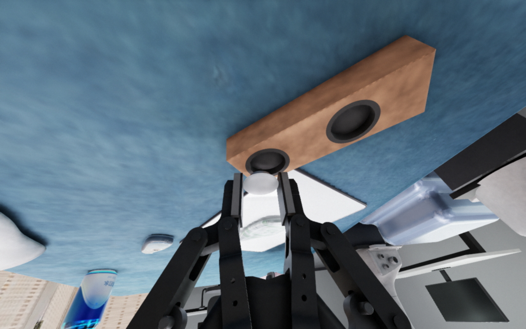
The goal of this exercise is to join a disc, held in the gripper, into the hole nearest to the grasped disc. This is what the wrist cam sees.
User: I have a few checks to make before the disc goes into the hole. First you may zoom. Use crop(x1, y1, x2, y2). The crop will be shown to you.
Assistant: crop(210, 110, 310, 210)
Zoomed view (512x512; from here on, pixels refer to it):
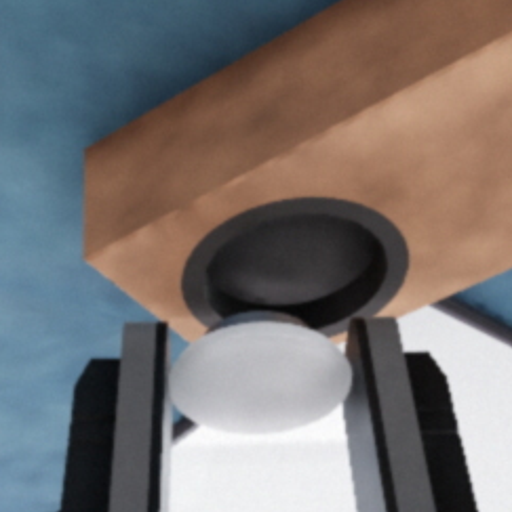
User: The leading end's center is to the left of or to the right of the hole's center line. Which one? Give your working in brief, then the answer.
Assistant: Leading end at [258, 345], hole at [296, 278]
Gap along the axis ≈ 13.8 mm
Pushed straight in, it lands at [249, 282]
Its miss has a component of 47.0 px to the left
Scale that way ≈ 5.68 px/mm
Offset = 47.0 / 5.68 = 8.3 mm
Answer: left
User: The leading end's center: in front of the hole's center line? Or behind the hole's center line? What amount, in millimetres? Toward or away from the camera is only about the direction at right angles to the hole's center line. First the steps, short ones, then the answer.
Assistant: Leading end at [258, 345], hole at [296, 278]
Gap along the axis ≈ 13.8 mm
Pushed straight in, it lands at [249, 282]
Its miss has a component of 4.2 px toward the viewer
Scale that way ≈ 3.59 px/mm
Offset = 4.2 / 3.59 = 1.2 mm
Answer: in front, 1.2 mm
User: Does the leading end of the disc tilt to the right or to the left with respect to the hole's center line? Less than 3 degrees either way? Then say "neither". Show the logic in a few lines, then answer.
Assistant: Leading end at [258, 345]
10 mm back along its center line: [261, 397]
If it were straight, that would be at [265, 396]
The difference has a component of 4.4 px to the left
At about 6.3 px/mm, that's 4.4 / 6.3 = 0.7 mm
Its back end leans asin(0.7 / 10) = 4° that way, so its leading end points to the right
Answer: right
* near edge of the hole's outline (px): [287, 215]
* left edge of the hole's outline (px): [204, 293]
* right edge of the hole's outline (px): [387, 263]
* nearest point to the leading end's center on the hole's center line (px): [307, 341]
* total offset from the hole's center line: 8.3 mm
